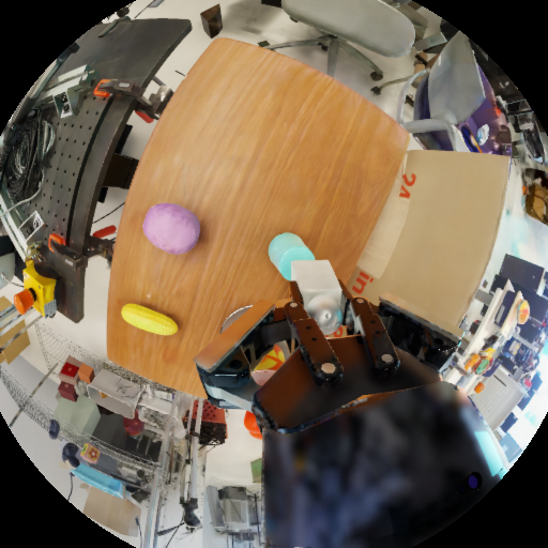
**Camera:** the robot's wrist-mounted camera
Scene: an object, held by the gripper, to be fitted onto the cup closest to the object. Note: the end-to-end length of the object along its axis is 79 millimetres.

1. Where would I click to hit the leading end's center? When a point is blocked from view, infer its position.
(309, 277)
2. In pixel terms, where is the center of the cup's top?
(298, 265)
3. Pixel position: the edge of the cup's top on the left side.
(279, 265)
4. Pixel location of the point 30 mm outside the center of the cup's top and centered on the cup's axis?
(305, 274)
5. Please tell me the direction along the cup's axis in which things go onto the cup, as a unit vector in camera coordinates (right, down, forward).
[-0.12, -0.32, 0.94]
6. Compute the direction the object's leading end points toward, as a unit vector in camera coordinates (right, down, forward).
[0.01, -0.37, 0.93]
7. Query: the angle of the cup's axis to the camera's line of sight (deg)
21°
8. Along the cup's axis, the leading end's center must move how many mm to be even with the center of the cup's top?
Hard to tell at this size: roughly 15 to 38 mm. A closer look would settle it.
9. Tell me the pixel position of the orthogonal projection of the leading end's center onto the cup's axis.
(303, 271)
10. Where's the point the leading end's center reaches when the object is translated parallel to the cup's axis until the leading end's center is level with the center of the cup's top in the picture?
(303, 270)
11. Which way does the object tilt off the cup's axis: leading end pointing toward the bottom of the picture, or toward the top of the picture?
Up
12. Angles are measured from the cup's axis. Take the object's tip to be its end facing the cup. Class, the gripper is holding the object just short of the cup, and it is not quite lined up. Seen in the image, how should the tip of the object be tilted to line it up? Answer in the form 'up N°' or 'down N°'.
down 3°
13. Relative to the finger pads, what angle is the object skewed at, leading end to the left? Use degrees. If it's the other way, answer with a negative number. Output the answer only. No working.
0
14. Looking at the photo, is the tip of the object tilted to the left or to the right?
To the right.
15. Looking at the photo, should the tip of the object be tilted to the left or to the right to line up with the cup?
To the left.
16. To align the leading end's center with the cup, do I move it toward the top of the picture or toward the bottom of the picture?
Up
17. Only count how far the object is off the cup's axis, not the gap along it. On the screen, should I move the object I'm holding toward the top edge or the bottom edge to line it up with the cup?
top
